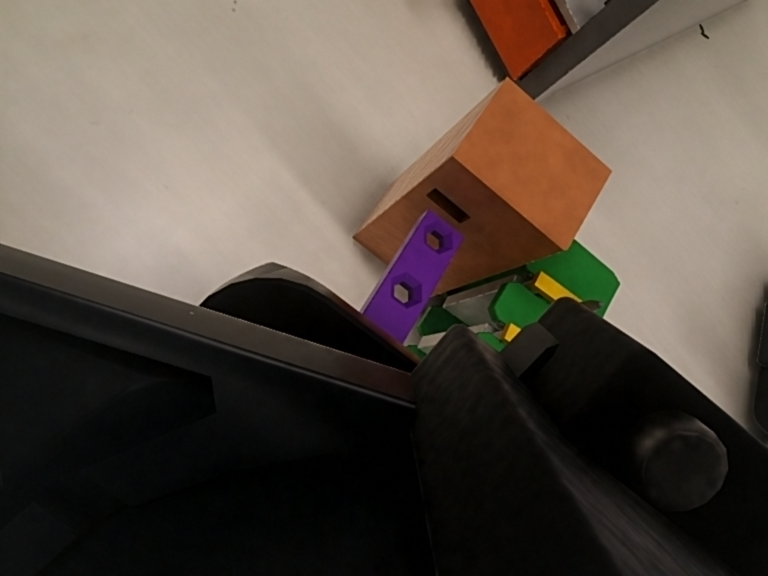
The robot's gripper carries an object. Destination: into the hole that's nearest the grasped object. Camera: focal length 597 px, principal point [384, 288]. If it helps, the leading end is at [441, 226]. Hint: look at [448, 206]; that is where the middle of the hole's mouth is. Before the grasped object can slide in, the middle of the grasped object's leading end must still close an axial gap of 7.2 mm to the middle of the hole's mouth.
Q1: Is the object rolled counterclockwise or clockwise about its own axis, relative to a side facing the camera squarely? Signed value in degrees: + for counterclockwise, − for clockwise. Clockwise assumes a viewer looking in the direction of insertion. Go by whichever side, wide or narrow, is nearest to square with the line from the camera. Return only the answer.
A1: -12.4
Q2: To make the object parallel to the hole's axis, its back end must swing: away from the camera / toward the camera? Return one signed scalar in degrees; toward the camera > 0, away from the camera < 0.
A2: -9.7
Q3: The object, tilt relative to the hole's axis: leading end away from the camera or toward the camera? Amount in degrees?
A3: 9.7° away
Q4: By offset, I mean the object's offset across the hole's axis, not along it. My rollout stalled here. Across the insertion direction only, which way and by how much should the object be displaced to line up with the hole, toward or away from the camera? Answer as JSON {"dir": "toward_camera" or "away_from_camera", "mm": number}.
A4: {"dir": "away_from_camera", "mm": 1.9}
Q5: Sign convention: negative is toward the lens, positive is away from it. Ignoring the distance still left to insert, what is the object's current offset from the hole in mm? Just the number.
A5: -1.9
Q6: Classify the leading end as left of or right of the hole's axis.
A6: Right
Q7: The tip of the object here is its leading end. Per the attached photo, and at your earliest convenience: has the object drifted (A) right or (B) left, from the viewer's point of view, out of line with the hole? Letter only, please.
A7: A
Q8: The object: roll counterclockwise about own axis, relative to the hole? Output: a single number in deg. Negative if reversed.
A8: 1.3
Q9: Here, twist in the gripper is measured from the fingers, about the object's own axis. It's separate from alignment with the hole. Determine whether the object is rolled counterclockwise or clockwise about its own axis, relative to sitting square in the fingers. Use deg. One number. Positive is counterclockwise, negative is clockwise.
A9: 0.5
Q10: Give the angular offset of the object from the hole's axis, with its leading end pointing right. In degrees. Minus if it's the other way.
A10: -2.0
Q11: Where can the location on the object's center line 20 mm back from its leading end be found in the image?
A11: [407, 283]
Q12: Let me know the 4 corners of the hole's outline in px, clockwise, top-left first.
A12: [425, 195], [435, 187], [471, 217], [460, 223]
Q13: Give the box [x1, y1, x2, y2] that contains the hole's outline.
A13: [425, 187, 471, 223]
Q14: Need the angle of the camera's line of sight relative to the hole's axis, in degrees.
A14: 61.5
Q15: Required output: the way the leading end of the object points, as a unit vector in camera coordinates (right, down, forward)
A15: [0.47, -0.75, 0.47]
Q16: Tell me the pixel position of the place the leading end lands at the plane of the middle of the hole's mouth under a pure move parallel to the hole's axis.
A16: [455, 206]
